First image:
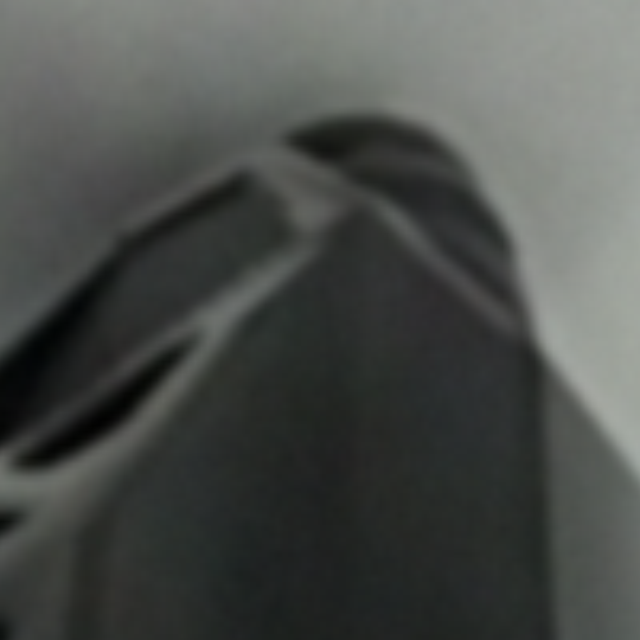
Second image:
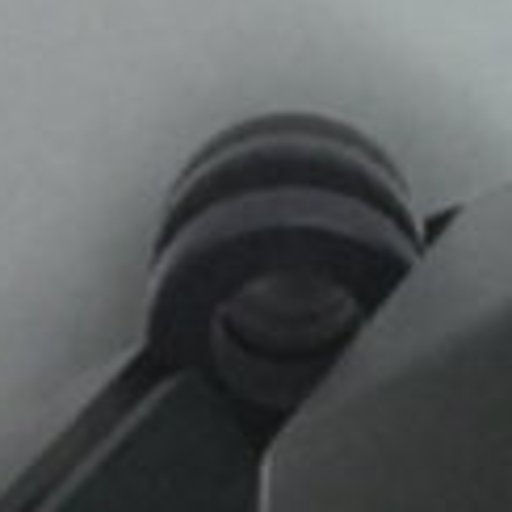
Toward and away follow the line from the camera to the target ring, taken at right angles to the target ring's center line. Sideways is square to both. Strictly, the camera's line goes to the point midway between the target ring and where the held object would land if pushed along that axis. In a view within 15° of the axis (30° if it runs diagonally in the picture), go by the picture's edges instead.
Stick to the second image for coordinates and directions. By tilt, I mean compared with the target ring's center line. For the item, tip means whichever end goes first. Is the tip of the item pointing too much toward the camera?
Yes
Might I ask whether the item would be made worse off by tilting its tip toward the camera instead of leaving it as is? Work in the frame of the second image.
Yes
